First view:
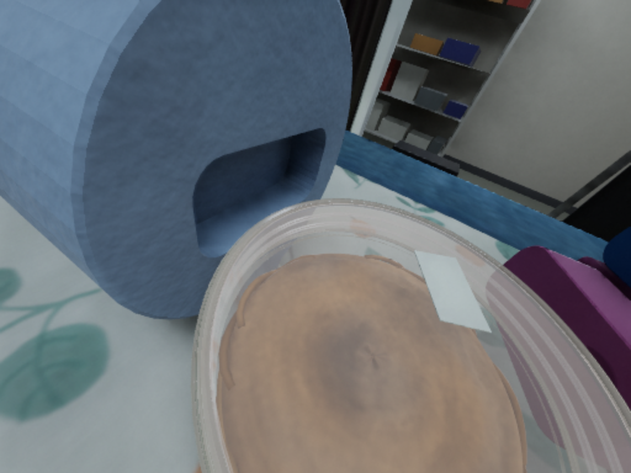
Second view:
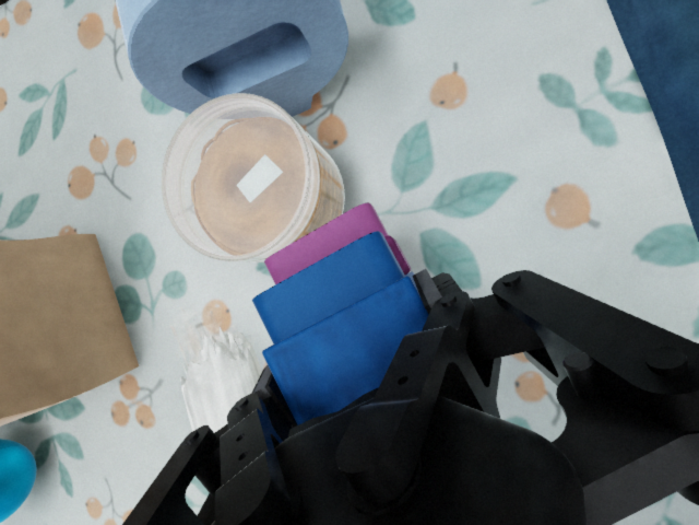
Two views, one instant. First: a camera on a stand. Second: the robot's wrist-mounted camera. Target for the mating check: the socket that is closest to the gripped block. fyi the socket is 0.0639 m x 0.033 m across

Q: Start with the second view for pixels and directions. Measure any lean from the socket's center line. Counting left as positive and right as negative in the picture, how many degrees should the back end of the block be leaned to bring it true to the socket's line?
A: 12°
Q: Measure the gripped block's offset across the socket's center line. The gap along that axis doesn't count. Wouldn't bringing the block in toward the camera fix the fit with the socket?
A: Yes
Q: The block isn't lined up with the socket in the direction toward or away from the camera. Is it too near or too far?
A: Too far
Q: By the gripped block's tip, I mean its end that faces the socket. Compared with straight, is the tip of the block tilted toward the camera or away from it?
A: The tip is tilted 2° away from the camera.
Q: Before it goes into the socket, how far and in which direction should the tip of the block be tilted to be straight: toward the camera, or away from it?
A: 2° toward the camera
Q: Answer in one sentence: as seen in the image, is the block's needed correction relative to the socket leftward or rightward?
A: Its needed correction is leftward.
